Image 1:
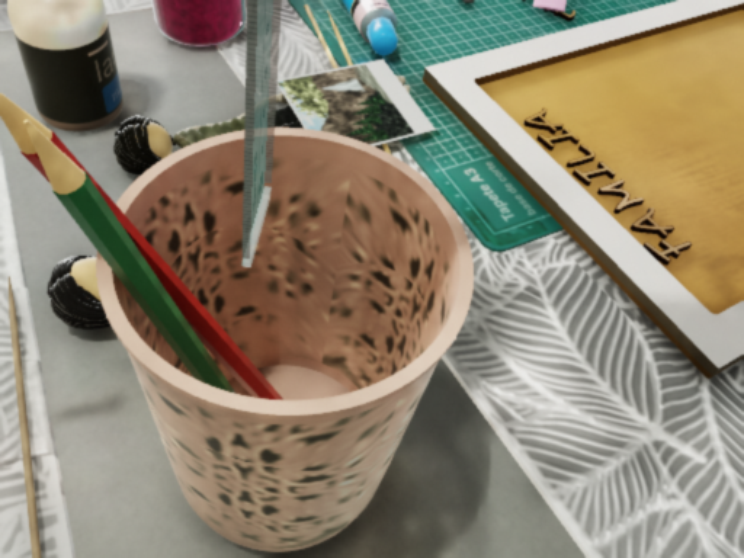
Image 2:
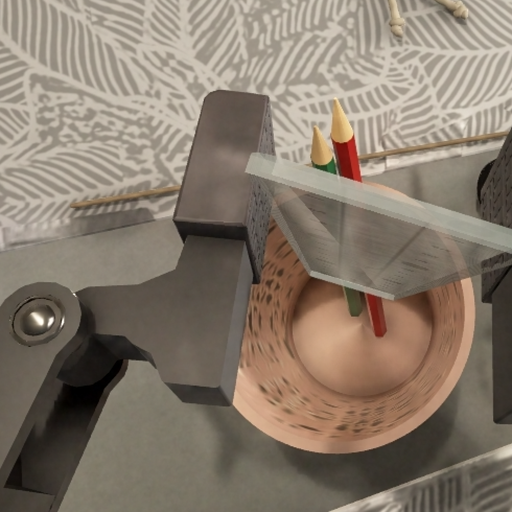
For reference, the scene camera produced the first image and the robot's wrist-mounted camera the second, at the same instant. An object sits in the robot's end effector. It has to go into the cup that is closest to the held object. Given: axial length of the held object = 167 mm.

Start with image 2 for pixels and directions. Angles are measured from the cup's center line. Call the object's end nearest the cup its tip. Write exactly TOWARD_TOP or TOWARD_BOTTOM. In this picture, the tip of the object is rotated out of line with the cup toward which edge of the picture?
TOWARD_TOP
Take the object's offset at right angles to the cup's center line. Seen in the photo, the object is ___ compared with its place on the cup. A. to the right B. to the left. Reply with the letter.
A
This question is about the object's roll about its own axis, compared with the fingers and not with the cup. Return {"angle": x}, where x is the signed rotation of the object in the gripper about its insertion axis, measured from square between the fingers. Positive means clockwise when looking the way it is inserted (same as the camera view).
{"angle": 11.7}
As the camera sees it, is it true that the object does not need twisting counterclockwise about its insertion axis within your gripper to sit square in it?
No
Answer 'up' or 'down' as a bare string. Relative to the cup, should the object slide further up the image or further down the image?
down
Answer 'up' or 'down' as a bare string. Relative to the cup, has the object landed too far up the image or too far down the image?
up
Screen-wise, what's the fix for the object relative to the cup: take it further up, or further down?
Take it further down on the screen.
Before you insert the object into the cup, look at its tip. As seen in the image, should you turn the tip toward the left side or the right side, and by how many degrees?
The right side, 6.1 degrees
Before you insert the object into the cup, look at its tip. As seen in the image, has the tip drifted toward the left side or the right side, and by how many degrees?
The left side, 6.1 degrees
